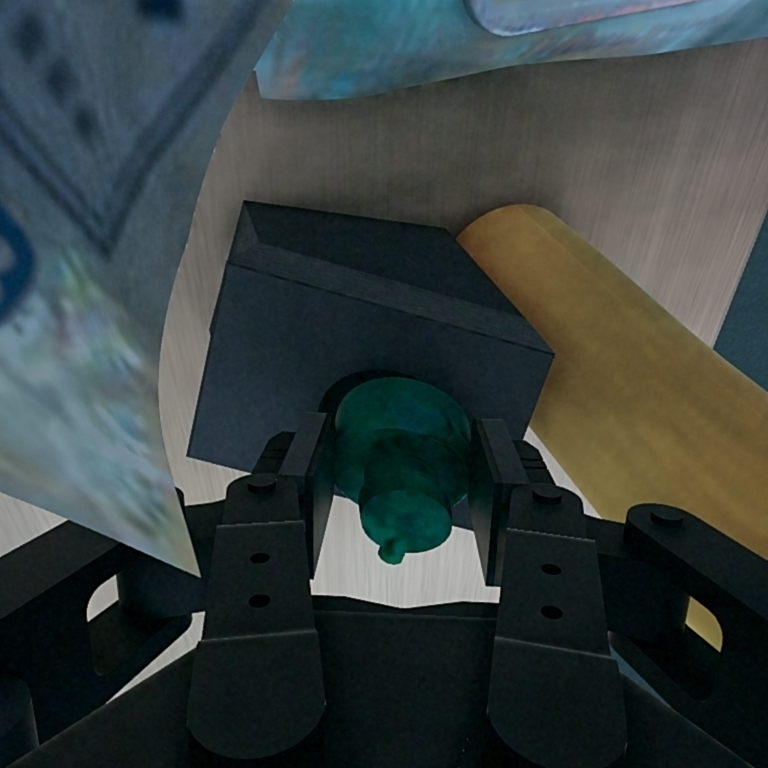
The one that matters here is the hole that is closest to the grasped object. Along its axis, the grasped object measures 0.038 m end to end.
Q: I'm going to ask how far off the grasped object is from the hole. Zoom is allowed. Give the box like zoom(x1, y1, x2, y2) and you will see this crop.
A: zoom(260, 270, 570, 580)
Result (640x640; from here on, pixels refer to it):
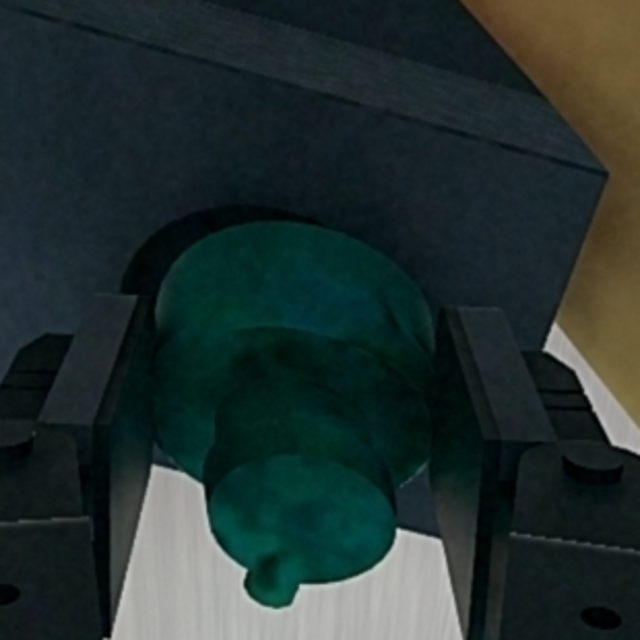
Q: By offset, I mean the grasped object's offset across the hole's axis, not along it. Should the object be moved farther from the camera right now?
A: Yes
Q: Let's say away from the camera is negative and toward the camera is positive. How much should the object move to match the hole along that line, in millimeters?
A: -2.6 mm
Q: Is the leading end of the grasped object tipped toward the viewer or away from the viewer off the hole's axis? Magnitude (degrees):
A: 12.9 deg toward
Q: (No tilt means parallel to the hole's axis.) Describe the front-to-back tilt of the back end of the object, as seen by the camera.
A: Leaning away from the camera
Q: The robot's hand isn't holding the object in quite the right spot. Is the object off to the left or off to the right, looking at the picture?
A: It's off to the right.
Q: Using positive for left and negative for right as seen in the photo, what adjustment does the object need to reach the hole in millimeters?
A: +4.2 mm
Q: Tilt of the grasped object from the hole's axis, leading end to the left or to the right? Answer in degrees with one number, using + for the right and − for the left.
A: -0.6
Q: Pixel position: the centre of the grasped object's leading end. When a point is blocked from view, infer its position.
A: x=295, y=323
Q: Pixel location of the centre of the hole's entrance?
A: x=262, y=324
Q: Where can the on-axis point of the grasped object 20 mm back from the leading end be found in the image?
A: x=297, y=423
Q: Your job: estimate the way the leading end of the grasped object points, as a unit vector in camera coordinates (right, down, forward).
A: [0.01, -0.52, 0.86]
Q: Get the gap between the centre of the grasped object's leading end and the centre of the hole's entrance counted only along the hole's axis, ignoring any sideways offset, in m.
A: 0.0058
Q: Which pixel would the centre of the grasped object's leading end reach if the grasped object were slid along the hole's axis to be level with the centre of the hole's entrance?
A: x=294, y=306
